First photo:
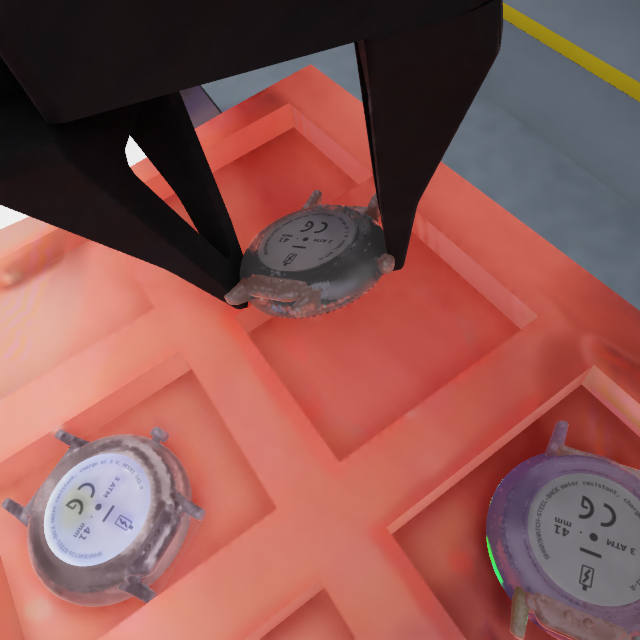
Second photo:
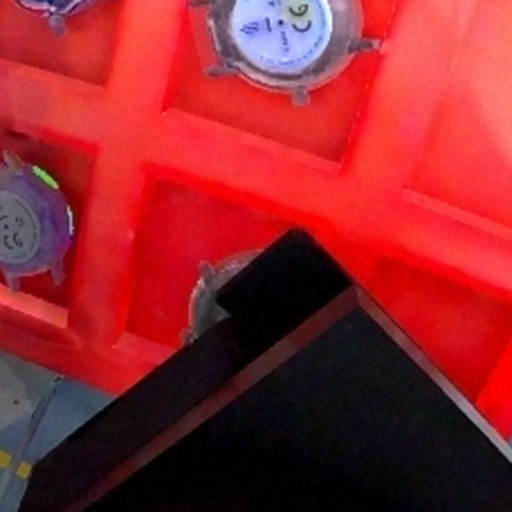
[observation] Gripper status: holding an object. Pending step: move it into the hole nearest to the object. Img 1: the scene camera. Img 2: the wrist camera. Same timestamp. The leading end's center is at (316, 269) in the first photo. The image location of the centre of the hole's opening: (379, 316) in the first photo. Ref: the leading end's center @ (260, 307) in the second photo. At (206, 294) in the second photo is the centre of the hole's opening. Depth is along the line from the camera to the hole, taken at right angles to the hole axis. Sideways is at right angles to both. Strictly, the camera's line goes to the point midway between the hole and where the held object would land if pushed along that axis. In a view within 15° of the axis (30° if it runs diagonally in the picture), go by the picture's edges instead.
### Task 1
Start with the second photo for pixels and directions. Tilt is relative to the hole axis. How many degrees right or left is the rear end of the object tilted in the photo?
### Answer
16.4° right.
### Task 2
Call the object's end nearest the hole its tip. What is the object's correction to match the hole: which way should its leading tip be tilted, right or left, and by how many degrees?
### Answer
Right, 16.4 degrees
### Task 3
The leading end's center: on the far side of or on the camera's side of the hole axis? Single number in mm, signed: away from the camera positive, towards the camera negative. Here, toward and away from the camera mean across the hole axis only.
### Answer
-10.5
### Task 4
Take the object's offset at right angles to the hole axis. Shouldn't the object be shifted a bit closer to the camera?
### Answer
No
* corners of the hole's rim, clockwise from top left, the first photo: (231, 316), (409, 205), (540, 316), (339, 463)
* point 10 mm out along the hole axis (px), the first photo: (378, 296)
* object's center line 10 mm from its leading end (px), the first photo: (306, 241)
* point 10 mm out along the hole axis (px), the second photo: (197, 308)
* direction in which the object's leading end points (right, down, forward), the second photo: [-0.07, -0.57, 0.82]
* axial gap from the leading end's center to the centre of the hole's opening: 10.3 mm
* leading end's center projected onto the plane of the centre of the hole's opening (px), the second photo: (266, 292)
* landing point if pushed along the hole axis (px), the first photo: (320, 290)
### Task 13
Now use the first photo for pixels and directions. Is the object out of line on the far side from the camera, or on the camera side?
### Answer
On the far side from the camera, 12.0 mm.
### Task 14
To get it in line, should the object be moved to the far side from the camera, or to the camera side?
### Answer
To the camera side, 12.0 mm.
